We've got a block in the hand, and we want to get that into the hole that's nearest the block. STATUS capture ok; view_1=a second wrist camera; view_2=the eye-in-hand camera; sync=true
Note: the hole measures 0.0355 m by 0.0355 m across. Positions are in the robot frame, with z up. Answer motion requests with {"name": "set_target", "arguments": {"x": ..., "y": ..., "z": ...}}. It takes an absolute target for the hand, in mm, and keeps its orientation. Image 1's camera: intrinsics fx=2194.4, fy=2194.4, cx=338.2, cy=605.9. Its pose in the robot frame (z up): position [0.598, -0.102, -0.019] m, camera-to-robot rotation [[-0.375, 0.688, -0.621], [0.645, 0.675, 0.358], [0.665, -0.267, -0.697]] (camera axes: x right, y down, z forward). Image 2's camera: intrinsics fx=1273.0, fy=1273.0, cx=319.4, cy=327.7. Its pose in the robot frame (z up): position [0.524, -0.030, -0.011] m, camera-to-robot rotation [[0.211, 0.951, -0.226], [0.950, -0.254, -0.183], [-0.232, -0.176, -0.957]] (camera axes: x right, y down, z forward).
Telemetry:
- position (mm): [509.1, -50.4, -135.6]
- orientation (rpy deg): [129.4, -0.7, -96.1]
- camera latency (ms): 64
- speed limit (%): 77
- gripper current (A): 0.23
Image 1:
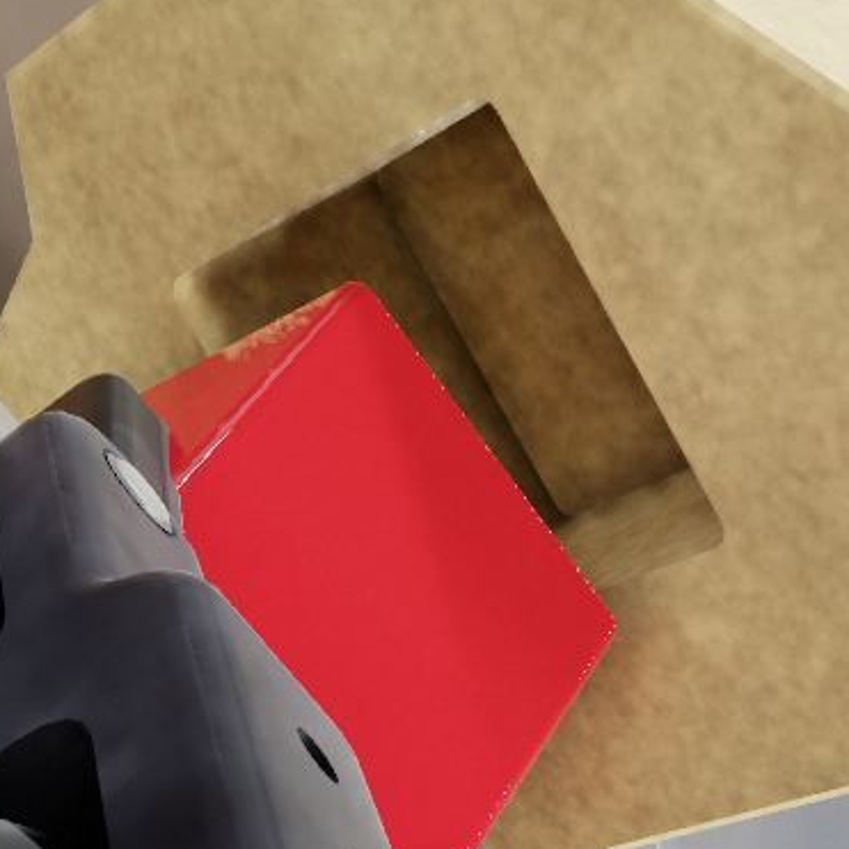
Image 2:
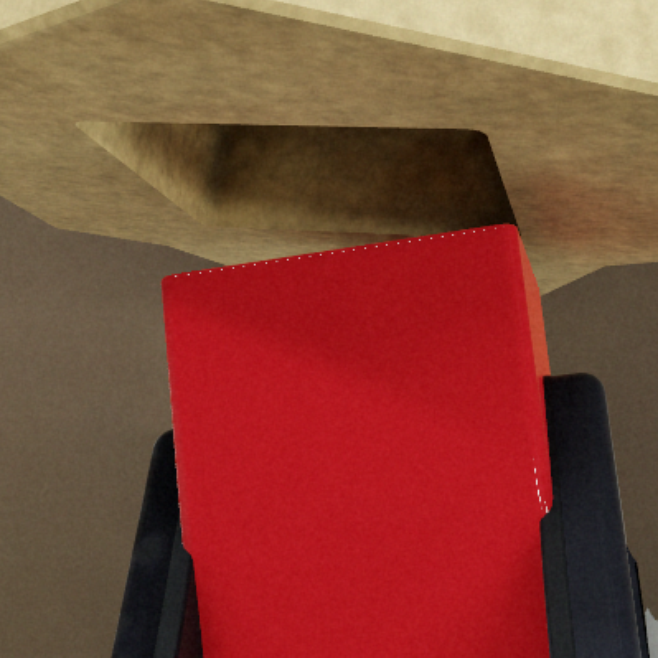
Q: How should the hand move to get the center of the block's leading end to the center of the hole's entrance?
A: {"name": "set_target", "arguments": {"x": 500.5, "y": -51.8, "z": -129.7}}
